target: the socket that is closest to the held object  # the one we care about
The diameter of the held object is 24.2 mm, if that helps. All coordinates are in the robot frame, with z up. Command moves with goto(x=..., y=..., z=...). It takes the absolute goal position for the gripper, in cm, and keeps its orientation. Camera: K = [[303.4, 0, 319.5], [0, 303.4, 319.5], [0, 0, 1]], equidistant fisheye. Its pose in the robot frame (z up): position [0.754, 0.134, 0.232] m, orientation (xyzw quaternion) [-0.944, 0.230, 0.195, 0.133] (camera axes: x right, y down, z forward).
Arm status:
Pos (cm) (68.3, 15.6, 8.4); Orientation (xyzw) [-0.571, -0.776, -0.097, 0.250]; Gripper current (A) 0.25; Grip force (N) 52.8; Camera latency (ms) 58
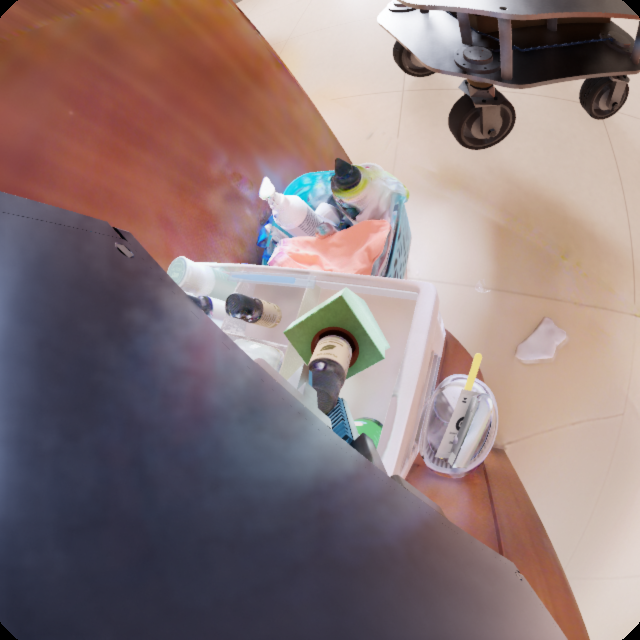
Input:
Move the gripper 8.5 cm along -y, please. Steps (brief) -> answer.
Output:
Now at (68.3, 15.6, 8.4)
Move by (0.0, -8.5, 0.0)
x: 68.3 + 0.0 = 68.3
y: 15.6 - 8.5 = 7.1
z: 8.4 + 0.0 = 8.4
Answer: goto(x=68.3, y=7.1, z=8.4)
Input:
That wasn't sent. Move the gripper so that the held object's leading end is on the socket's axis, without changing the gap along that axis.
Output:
goto(x=68.3, y=15.6, z=8.4)
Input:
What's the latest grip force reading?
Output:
52.8 N
